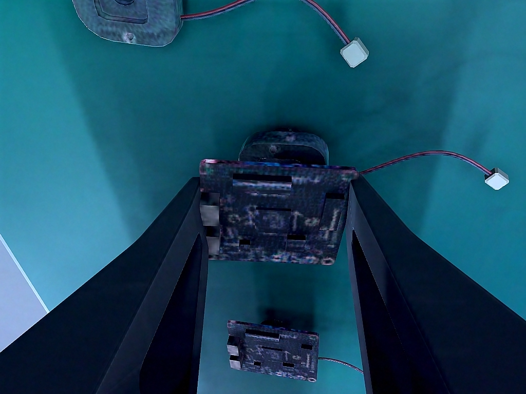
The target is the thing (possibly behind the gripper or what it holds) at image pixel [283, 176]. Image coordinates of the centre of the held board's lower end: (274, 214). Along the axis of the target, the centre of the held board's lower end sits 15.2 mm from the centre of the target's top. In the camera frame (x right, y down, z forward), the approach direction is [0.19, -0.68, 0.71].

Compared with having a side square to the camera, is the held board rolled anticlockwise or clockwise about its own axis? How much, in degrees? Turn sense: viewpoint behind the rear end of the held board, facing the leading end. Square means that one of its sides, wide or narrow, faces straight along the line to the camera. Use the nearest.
4° clockwise

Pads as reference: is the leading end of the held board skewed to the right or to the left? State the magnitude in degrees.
0°

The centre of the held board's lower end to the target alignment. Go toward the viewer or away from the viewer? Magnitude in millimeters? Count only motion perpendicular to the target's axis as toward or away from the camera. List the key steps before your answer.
Leading end at (274, 214), target at (283, 176)
Gap along the axis ≈ 15.2 mm
Pushed straight on, it lands at (283, 176)
Its miss has a component of 0.5 px away from the viewer
Scale that way ≈ 2.57 px/mm
Offset = 0.5 / 2.57 = 0.2 mm
Answer: 0.2 mm toward

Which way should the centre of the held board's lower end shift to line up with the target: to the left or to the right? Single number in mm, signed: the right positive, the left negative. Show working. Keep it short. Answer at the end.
Leading end at (274, 214), target at (283, 176)
Gap along the axis ≈ 15.2 mm
Pushed straight on, it lands at (283, 176)
Its miss has a component of 0.3 px to the left
Scale that way ≈ 3.47 px/mm
Offset = 0.3 / 3.47 = 0.1 mm
Answer: 0.1

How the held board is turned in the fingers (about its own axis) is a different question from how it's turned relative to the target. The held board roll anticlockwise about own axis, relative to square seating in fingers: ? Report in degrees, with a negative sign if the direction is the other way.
-7

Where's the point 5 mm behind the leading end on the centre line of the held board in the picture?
(274, 228)

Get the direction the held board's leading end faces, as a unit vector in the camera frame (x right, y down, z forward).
[0.01, -0.72, 0.69]

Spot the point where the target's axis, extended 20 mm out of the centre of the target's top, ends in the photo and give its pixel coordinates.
(271, 226)

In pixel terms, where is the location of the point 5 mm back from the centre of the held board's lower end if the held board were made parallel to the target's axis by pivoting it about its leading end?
(270, 227)
